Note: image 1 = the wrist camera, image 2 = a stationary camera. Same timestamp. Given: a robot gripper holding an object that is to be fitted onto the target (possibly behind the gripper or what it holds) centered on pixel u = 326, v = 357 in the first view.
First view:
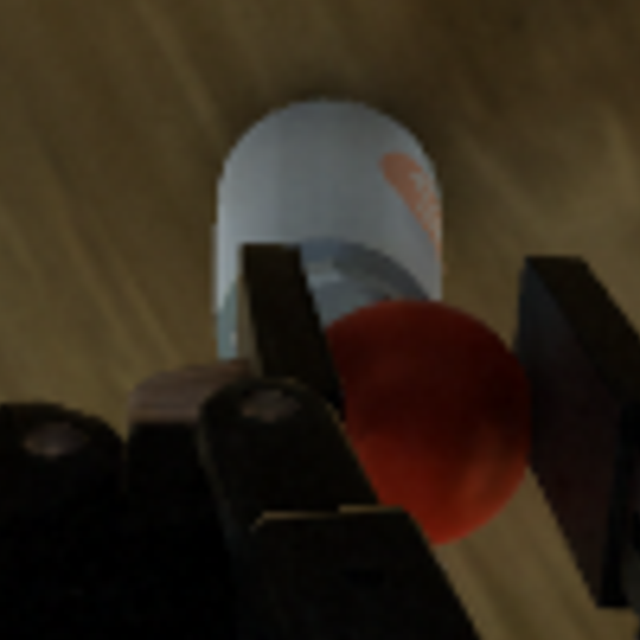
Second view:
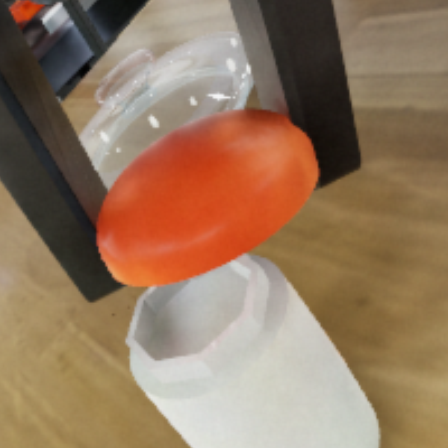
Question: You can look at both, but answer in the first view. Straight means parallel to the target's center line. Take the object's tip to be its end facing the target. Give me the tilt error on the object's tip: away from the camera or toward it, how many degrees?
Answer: Away from the camera, 10°
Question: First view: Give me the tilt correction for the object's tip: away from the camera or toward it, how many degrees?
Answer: Toward the camera, 10°
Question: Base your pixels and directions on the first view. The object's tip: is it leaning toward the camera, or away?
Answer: away
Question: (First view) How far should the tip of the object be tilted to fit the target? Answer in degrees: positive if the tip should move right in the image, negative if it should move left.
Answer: +8°
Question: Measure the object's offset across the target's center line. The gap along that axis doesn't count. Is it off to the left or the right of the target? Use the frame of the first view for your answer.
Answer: right
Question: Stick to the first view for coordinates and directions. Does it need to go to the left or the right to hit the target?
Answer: left
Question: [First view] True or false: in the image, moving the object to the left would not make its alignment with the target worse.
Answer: True
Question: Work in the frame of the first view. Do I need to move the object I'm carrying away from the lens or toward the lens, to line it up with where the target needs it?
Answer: I need to move it toward the lens.
